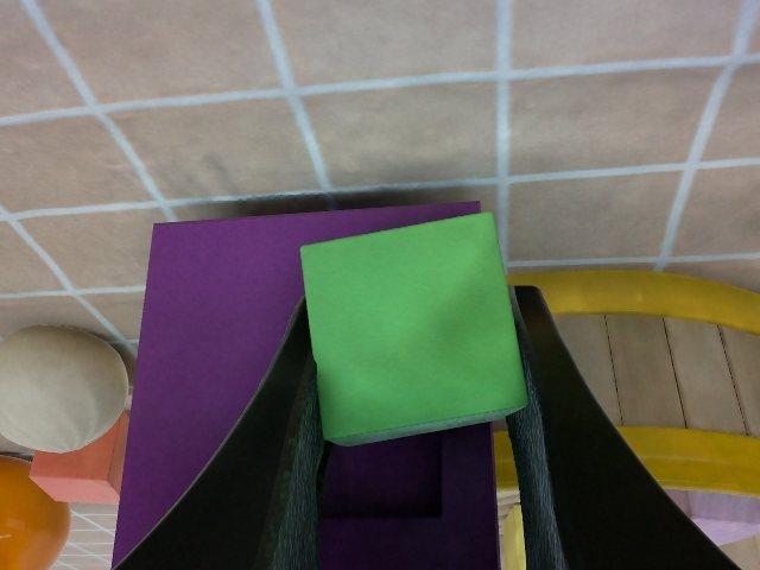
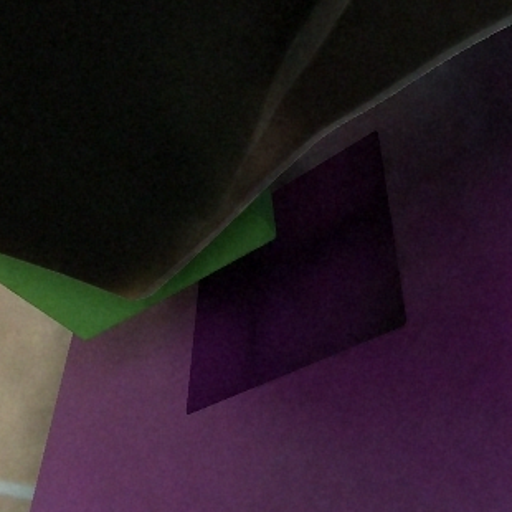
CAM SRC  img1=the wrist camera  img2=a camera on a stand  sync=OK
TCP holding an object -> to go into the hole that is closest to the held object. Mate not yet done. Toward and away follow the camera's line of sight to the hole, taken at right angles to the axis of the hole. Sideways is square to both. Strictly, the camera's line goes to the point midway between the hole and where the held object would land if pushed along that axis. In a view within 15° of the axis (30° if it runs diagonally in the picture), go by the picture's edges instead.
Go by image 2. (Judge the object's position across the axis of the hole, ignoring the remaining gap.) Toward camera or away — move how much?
19.9 mm toward the camera.
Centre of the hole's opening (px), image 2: [283, 269]
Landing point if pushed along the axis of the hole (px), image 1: [418, 360]
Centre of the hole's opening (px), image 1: [357, 432]
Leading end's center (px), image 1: [415, 353]
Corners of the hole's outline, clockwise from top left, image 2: [203, 234], [377, 124], [406, 323], [184, 421]
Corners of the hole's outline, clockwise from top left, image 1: [279, 355], [440, 349], [446, 517], [270, 519]
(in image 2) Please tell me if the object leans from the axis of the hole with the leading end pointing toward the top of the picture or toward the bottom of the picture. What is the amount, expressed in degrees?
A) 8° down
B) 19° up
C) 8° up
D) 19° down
A
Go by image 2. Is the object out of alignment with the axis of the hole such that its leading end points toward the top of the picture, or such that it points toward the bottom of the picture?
Down
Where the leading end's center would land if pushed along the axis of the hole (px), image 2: [211, 249]
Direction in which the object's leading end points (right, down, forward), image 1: [0.06, 0.25, 0.97]
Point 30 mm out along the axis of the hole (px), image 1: [327, 405]
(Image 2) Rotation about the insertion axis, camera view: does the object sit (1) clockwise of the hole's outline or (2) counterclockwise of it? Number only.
2
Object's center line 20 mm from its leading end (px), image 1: [414, 336]
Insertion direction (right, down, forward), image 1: [0.15, 0.35, 0.93]
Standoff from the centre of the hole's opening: 6.3 mm
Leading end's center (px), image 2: [181, 225]
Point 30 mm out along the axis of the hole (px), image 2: [86, 93]
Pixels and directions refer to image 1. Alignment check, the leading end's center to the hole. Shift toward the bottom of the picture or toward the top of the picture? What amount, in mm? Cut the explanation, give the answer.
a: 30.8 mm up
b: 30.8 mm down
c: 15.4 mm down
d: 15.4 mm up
c
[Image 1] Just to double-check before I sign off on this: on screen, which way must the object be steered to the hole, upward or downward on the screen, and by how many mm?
Downward, 15.4 mm
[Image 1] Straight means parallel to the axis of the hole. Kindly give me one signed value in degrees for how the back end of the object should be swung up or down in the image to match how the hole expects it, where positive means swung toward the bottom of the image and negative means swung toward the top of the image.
-6°
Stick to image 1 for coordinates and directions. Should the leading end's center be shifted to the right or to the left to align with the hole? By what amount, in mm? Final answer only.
13.5 mm left
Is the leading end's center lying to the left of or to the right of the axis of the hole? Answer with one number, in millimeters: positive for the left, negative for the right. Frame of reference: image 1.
-13.5
